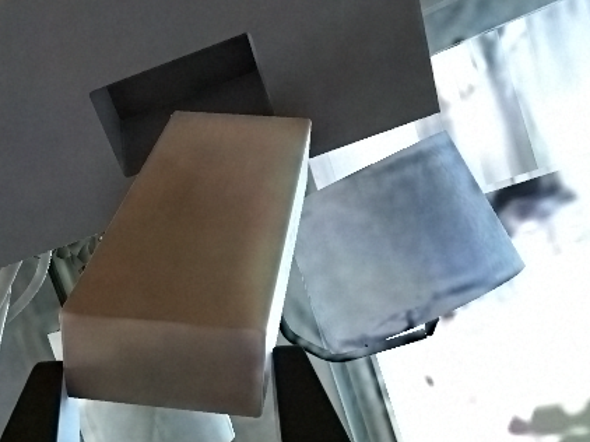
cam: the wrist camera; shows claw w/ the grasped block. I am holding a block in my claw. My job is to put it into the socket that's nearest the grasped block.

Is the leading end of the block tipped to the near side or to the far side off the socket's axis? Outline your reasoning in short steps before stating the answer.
Leading end at (240, 147)
50 mm back along its center line: (195, 270)
If it were straight, that would be at (284, 297)
The difference has a component of 40.8 px to the near side
At about 5.54 px/mm, that's 40.8 / 5.54 = 7.4 mm
Its rear end leans asin(7.4 / 50) = 9° that way, so its leading end points to the far side
So: Far side
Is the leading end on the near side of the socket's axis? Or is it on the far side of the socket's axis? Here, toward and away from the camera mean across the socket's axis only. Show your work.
Leading end at (240, 147), socket at (184, 108)
Gap along the axis ≈ 4.4 mm
Pushed straight in, it lands at (237, 137)
Its miss has a component of 42.5 px to the far side
Scale that way ≈ 4.85 px/mm
Offset = 42.5 / 4.85 = 8.8 mm
So: Far side
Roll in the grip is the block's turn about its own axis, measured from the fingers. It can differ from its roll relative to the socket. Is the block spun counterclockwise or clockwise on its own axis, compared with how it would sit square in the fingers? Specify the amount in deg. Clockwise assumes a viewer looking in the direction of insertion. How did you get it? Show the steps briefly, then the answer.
Across its leading end, its midline runs from (173, 143) to (309, 152)
Square in the fingers, that would run from (174, 149) to (309, 146)
So it's rolled about 5° clockwise
So: 5° clockwise
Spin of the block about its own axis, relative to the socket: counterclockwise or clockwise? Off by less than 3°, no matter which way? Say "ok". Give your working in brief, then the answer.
Across its leading end, its midline runs from (173, 143) to (309, 152)
Matched to the socket, that would run from (177, 164) to (306, 130)
So it's rolled about 19° clockwise
So: Clockwise
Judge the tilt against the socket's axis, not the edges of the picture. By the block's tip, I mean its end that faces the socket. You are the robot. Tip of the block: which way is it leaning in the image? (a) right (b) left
a
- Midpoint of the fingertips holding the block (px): (180, 360)
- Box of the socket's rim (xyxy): [87, 30, 278, 178]
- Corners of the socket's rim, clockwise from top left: (87, 92), (249, 30), (278, 123), (125, 178)
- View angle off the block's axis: 22°
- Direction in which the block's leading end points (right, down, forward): [0.19, -0.55, 0.82]
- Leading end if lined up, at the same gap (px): (186, 118)
